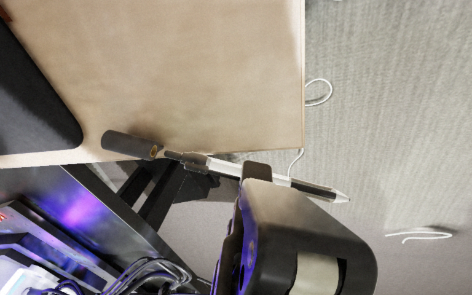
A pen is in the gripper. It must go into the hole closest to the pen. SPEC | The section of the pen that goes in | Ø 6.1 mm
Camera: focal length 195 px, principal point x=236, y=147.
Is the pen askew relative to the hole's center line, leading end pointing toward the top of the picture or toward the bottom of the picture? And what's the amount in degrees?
0.0 deg
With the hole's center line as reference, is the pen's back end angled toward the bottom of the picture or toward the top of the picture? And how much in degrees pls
0.0 deg
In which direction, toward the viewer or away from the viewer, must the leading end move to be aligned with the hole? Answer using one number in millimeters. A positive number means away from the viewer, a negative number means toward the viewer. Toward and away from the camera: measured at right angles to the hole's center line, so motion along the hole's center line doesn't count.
-3
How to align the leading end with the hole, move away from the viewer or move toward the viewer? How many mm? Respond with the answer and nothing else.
Toward, 3 mm
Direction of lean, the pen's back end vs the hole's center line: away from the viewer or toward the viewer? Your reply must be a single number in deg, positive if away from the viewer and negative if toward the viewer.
0.4
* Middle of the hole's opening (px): x=153, y=151
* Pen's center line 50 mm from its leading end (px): x=228, y=169
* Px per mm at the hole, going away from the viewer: 0.6
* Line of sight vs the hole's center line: 67.4 deg
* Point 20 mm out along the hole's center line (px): x=179, y=157
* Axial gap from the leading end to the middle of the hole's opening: 8 mm
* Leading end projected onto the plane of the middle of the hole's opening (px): x=155, y=150
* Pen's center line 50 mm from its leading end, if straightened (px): x=228, y=169
